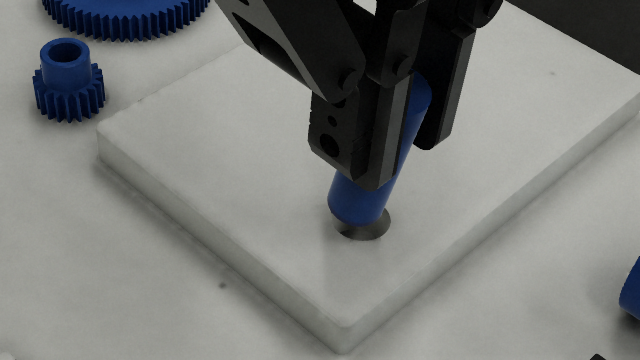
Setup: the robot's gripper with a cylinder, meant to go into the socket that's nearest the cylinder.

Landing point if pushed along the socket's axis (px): [352, 222]
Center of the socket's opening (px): [360, 218]
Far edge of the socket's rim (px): [363, 197]
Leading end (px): [354, 203]
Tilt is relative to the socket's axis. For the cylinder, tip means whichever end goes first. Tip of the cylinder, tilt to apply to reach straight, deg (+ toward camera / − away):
8°
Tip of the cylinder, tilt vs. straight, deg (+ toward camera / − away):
-8°
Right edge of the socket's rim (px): [390, 222]
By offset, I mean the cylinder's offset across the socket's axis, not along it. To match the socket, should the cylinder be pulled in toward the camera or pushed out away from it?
Pushed out
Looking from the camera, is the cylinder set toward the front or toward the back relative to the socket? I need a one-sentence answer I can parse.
It is set toward the front.
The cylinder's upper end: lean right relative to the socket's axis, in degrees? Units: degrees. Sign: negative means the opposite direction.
9
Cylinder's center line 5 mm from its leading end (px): [359, 193]
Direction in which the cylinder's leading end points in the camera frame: [-0.20, 0.58, 0.79]
